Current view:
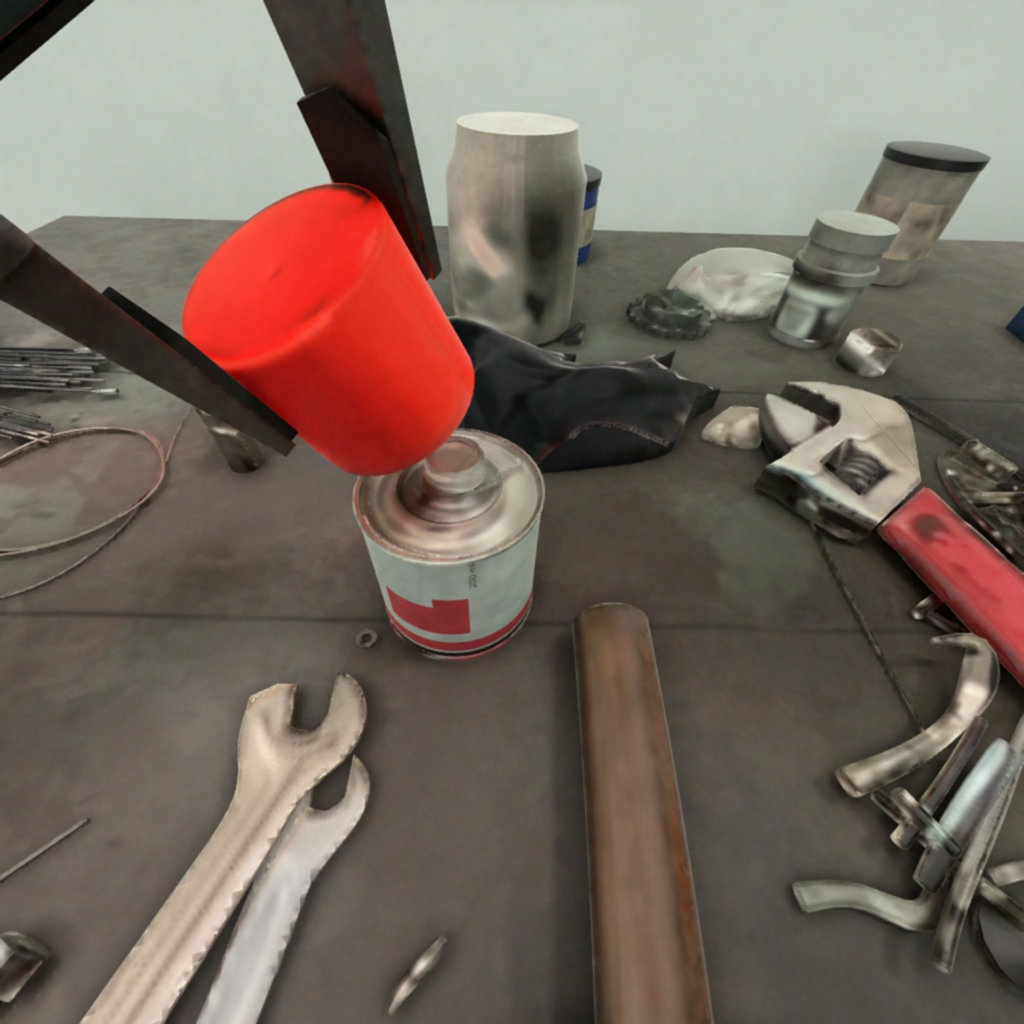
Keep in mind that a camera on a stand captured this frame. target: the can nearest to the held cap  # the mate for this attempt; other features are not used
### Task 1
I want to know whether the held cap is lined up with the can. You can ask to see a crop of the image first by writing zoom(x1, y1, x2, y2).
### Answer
zoom(130, 200, 480, 550)
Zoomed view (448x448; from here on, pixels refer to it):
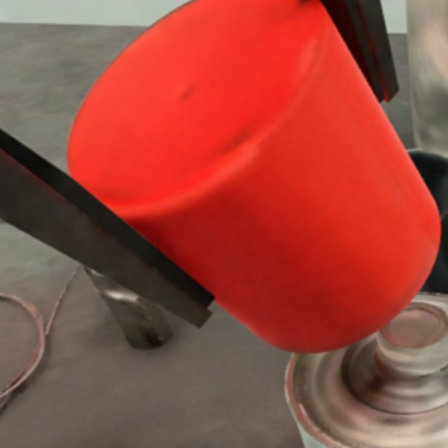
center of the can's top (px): (414, 324)
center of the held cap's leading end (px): (336, 254)
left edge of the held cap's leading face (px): (239, 291)
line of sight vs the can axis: 49°
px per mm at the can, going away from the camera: 2.3
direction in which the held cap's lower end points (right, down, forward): [0.29, 0.39, 0.87]
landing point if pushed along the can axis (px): (349, 325)

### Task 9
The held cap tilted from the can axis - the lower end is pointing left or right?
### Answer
right

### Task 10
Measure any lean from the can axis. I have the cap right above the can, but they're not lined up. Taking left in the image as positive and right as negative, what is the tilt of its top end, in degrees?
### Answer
22°

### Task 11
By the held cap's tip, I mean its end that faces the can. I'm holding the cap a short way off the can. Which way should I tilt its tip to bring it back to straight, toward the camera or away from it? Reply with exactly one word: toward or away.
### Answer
toward
